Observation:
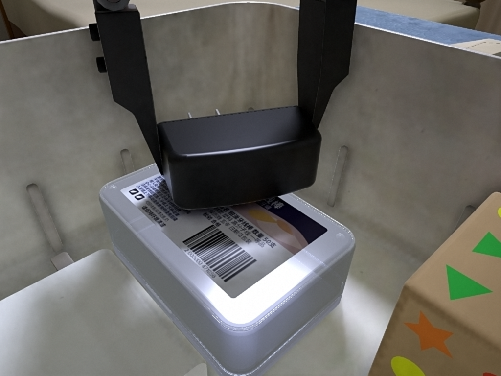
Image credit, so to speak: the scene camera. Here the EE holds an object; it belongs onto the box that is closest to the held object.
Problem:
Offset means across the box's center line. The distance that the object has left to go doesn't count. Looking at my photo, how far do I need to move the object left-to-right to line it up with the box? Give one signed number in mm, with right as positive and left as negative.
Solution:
-9.1 mm

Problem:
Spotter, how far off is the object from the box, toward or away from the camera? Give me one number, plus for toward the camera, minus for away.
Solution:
-15.4 mm

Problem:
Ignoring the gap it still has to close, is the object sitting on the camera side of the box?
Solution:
No

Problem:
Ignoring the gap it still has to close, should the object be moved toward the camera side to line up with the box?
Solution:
Yes
